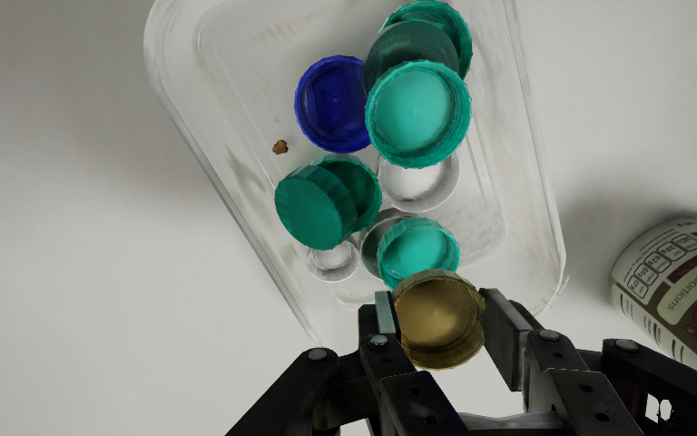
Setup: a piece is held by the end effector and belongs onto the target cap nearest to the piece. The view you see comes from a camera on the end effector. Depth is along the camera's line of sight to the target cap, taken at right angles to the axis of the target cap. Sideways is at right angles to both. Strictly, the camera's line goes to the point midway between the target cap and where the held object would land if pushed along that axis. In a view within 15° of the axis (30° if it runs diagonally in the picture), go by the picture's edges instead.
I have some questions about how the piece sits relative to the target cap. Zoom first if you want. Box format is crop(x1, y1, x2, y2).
crop(310, 190, 540, 420)
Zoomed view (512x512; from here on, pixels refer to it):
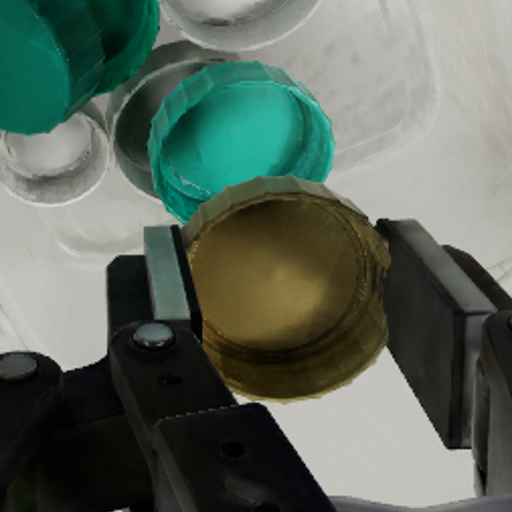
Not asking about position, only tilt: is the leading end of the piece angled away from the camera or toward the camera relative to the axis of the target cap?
Away
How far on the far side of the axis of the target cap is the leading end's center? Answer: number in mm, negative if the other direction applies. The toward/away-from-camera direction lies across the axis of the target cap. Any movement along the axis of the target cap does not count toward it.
2.1
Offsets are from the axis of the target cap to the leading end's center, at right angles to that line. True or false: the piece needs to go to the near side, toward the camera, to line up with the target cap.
True
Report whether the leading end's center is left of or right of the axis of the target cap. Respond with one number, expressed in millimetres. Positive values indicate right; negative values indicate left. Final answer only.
-3.5
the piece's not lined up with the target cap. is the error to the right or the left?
to the left
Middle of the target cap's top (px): (245, 162)
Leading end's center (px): (273, 272)
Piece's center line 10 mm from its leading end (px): (284, 297)
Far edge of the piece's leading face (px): (311, 360)
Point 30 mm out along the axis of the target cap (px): (283, 249)
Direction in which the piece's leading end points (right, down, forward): [0.02, -0.21, 0.98]
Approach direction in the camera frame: [-0.08, -0.44, 0.89]
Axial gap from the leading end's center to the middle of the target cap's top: 32.3 mm
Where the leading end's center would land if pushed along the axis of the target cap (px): (233, 175)
